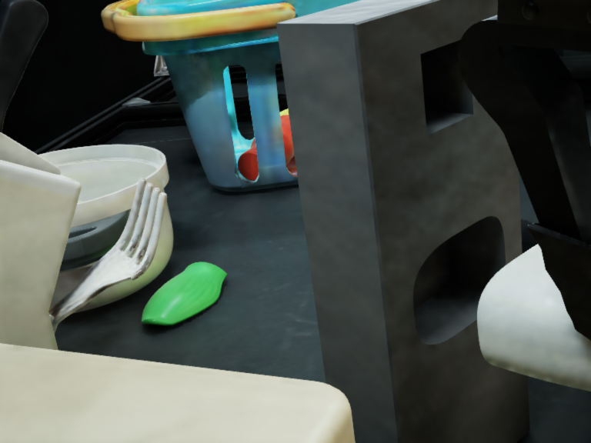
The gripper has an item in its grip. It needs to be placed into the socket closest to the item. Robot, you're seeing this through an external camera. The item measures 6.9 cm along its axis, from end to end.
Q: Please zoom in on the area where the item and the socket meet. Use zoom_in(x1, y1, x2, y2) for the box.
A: zoom_in(331, 150, 591, 410)
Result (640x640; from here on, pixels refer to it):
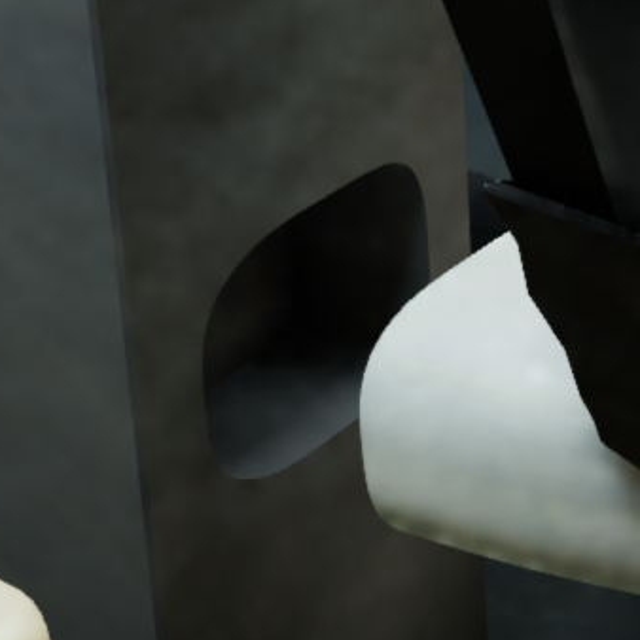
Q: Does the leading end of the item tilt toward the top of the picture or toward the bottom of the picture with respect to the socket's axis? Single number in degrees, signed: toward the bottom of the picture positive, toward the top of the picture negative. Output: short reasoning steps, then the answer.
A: Leading end at (464, 373)
10 mm back along its center line: (545, 391)
If it were straight, that would be at (546, 393)
The difference has a component of 2.5 px toward the top of the picture
At about 9.27 px/mm, that's 2.5 / 9.27 = 0.3 mm
Its back end leans asin(0.3 / 10) = 2° that way, so its leading end points toward the bottom of the picture
=> +2
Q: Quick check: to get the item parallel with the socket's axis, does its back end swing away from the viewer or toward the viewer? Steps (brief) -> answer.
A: If it were straight, the item would be seen about 62° from end-on
It's seen about 60° from end-on
Its back end leans 62 - 60 = 2° toward the viewer, so its leading end points away from the viewer
=> away
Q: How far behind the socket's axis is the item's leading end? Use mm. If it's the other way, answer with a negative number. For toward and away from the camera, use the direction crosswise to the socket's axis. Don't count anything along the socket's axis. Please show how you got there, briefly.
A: Leading end at (464, 373), socket at (323, 323)
Gap along the axis ≈ 18.7 mm
Pushed straight in, it lands at (322, 337)
Its miss has a component of 3.2 px away from the viewer
Scale that way ≈ 4.62 px/mm
Offset = 3.2 / 4.62 = 0.7 mm
=> +0.7
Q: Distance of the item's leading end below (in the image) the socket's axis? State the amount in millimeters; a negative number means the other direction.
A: +1.6
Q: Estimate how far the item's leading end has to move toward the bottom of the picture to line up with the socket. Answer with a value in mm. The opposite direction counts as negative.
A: -1.6
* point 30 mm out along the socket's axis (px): (557, 381)
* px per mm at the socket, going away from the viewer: 4.6
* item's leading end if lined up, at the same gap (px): (464, 358)
